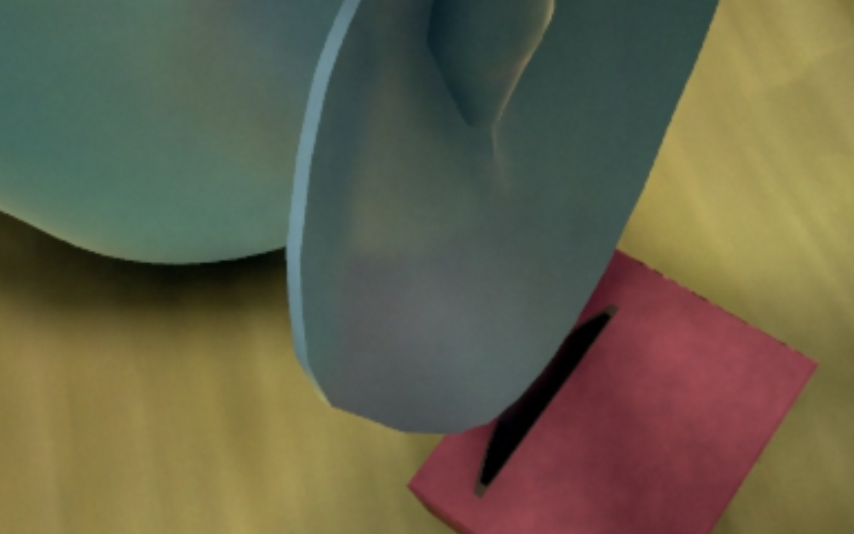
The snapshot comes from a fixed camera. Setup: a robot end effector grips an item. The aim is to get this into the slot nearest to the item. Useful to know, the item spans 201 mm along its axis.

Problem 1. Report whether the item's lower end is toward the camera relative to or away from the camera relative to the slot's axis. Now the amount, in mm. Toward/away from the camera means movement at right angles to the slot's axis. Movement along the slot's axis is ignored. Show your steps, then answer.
Leading end at (544, 362), slot at (536, 389)
Gap along the axis ≈ 10.0 mm
Pushed straight in, it lands at (544, 381)
Its miss has a component of 8.2 px away from the camera
Scale that way ≈ 5.09 px/mm
Offset = 8.2 / 5.09 = 1.6 mm
So: 1.6 mm away
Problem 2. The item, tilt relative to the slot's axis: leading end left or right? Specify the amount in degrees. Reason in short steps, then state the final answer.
Leading end at (544, 362)
50 mm back along its center line: (515, 194)
If it were straight, that would be at (538, 214)
The difference has a component of 22.7 px left
At about 8.53 px/mm, that's 22.7 / 8.53 = 2.7 mm
Its back end leans asin(2.7 / 50) = 3° that way, so its leading end points right
So: 3° right
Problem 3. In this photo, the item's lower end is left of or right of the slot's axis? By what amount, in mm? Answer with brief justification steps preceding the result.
Leading end at (544, 362), slot at (536, 389)
Gap along the axis ≈ 10.0 mm
Pushed straight in, it lands at (544, 381)
Its miss has a component of 8.3 px right
Scale that way ≈ 5.4 px/mm
Offset = 8.3 / 5.4 = 1.5 mm
So: 1.5 mm right
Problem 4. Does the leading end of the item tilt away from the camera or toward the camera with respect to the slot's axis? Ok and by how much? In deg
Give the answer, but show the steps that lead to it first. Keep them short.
If it were straight, the item would be seen about 20° from end-on
It's seen about 24° from end-on
Its back end leans 24 - 20 = 4° away from the camera, so its leading end points toward the camera
So: 4° toward
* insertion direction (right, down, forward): [0.13, 0.37, 0.92]
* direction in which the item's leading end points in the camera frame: [0.18, 0.42, 0.89]
